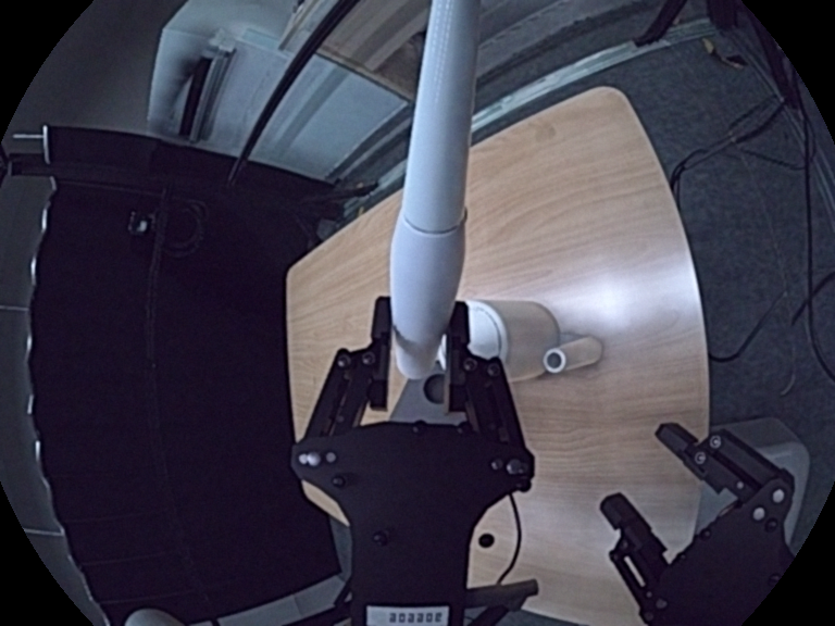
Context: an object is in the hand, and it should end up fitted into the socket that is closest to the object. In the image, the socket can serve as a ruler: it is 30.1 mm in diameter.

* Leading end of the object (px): (415, 361)
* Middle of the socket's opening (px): (438, 388)
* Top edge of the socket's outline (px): (438, 373)
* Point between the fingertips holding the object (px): (421, 305)
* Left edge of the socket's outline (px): (423, 389)
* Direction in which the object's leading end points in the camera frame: [-0.03, 0.40, 0.92]
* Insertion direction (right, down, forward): [0.16, 0.41, 0.90]
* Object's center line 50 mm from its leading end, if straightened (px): (399, 336)
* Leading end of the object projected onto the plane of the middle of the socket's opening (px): (432, 388)

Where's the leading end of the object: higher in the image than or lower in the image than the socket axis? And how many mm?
Higher, 0.6 mm

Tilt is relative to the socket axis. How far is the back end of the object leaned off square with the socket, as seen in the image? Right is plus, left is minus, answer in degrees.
11°

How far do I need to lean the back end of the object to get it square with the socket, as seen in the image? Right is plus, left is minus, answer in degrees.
-11°

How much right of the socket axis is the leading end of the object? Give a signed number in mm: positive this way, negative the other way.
-6.3
